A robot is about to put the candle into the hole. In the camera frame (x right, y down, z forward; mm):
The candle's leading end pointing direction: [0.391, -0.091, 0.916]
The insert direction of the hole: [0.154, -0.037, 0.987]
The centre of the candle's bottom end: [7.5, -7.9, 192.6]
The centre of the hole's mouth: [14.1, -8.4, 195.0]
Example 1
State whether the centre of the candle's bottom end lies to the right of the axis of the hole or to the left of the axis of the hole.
Left

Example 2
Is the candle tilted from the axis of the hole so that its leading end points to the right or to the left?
Right

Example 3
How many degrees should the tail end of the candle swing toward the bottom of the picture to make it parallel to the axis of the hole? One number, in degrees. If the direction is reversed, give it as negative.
-3
